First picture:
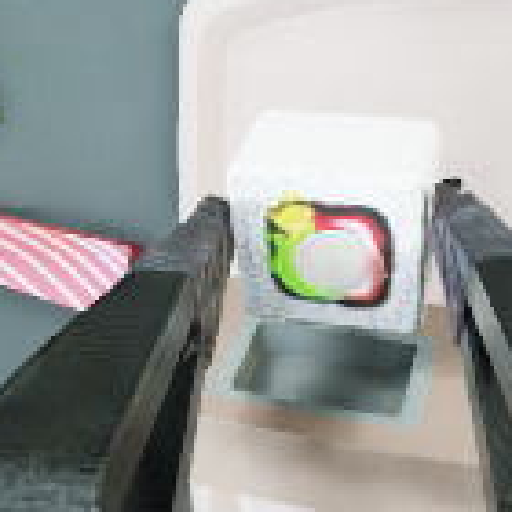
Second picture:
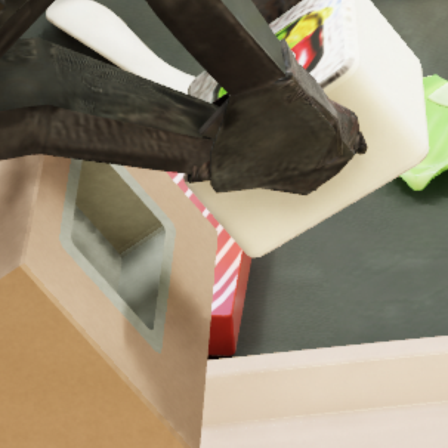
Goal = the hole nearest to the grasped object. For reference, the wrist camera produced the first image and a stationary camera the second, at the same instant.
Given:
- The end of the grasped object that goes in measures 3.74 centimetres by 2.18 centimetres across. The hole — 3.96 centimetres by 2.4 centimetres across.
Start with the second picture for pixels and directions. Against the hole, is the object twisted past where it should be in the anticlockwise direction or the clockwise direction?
anticlockwise

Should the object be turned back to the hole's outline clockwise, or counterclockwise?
clockwise

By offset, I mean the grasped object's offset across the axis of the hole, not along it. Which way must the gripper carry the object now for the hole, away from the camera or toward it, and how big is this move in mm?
Away from the camera, 3.8 mm.

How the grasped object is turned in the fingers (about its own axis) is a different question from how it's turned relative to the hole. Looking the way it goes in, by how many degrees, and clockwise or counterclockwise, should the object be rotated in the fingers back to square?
It should be rotated 11° counterclockwise back to square.

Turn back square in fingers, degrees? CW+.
-11°

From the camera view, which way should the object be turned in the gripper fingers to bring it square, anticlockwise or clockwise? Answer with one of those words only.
anticlockwise

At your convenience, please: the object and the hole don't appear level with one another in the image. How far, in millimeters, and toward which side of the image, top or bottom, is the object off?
Toward the bottom, 0.8 mm

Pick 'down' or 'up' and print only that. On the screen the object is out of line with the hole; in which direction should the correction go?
up

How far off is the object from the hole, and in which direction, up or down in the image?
0.8 mm down
